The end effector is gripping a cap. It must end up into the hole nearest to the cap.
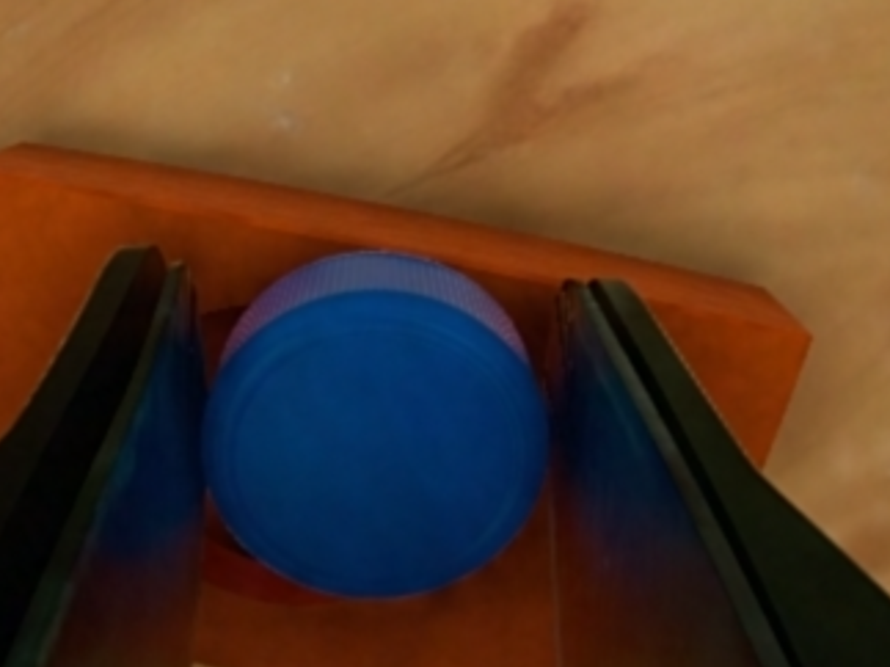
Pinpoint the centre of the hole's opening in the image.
[276, 469]
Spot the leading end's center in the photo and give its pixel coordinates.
[374, 404]
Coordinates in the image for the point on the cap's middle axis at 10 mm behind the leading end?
[374, 455]
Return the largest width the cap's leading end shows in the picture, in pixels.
315 px
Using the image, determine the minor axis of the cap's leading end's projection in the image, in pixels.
284 px
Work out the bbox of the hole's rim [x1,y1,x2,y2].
[112, 304, 452, 605]
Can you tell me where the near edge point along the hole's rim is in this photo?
[319, 311]
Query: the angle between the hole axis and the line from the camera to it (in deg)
32°
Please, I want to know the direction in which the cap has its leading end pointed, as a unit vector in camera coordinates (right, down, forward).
[0.03, -0.35, 0.93]
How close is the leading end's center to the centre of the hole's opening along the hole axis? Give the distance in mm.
2 mm
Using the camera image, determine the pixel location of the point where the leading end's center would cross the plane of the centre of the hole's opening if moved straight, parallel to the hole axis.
[376, 395]
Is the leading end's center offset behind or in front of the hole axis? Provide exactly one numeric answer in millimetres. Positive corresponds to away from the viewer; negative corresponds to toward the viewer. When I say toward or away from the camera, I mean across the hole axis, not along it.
-11
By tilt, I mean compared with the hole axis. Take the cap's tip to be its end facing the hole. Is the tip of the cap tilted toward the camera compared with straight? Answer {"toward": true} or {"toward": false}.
{"toward": false}
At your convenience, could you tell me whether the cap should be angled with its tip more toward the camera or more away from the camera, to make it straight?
Toward
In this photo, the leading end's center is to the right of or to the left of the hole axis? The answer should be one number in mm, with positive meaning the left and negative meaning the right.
-8
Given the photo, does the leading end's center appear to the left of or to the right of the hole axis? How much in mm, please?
Right, 8 mm
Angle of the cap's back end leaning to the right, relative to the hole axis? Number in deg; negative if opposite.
5
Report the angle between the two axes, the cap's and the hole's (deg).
5°
